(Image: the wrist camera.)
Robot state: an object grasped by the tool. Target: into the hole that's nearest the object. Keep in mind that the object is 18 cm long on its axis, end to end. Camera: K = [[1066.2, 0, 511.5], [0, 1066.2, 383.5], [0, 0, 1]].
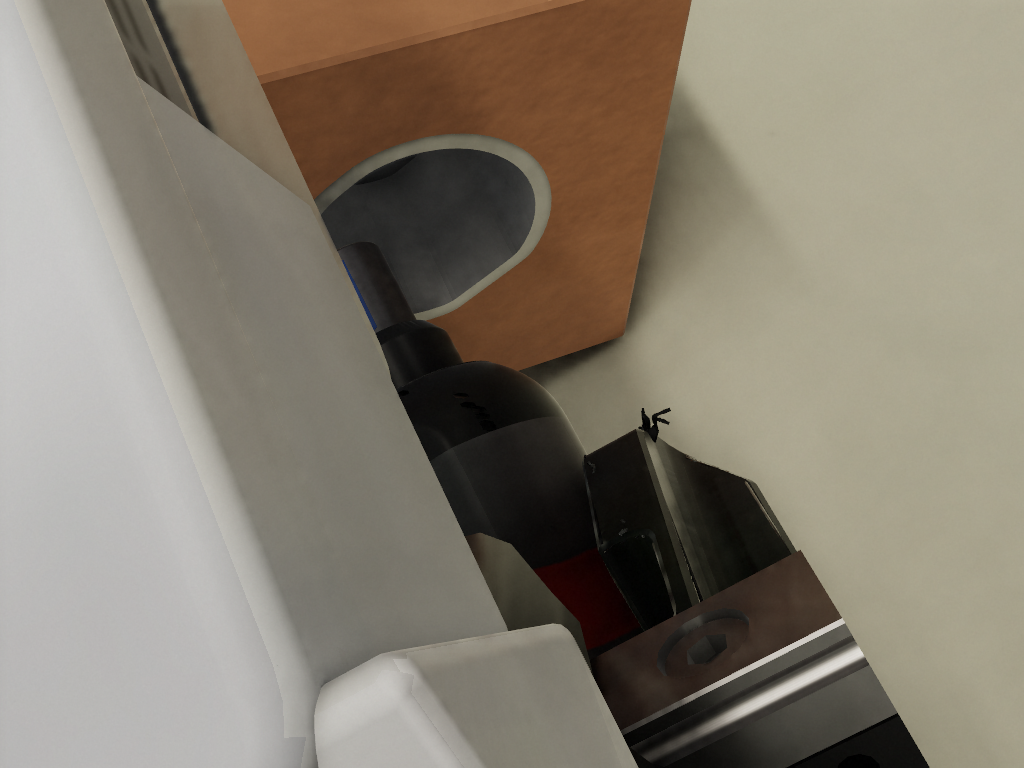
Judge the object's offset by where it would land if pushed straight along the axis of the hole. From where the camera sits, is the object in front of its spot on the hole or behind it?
in front
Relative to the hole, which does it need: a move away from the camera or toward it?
away
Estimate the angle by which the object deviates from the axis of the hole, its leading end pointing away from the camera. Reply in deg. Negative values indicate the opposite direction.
-12
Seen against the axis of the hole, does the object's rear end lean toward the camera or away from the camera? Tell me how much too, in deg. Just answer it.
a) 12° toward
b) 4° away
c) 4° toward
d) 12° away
d
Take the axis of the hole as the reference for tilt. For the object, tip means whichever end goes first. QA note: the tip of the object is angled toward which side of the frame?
Left
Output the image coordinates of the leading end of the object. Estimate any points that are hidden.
(346,261)
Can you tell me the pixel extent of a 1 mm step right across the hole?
6.6
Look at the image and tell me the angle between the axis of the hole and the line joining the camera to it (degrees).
53
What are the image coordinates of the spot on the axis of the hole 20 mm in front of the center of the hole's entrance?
(470,343)
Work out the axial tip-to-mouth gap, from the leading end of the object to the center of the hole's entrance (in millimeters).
2.5
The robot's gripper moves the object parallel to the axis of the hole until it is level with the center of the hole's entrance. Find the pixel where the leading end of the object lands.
(340,248)
